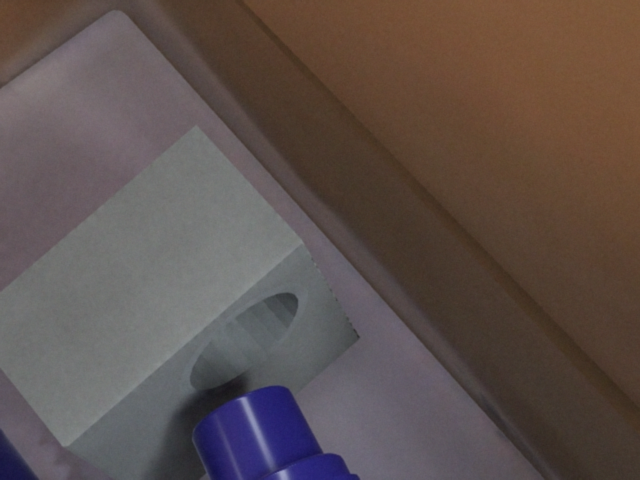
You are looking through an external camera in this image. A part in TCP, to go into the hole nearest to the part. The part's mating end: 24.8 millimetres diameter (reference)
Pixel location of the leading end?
(239, 410)
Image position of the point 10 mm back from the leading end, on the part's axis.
(258, 450)
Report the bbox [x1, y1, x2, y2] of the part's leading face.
[189, 383, 288, 438]
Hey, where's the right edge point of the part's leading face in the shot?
(287, 385)
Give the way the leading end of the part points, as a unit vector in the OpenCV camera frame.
[-0.44, -0.84, 0.32]
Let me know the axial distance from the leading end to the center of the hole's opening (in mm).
10.8
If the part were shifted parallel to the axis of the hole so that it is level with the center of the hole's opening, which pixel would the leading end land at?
(209, 376)
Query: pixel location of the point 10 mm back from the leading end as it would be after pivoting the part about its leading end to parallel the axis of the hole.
(267, 443)
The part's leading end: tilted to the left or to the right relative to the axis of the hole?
right
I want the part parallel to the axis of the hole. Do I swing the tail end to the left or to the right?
right
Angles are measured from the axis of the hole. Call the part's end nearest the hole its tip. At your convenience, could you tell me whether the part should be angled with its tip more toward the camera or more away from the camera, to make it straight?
Away
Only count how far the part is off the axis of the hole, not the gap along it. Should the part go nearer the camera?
Yes
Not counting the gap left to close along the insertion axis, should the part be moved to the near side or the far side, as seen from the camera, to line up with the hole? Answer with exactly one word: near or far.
near
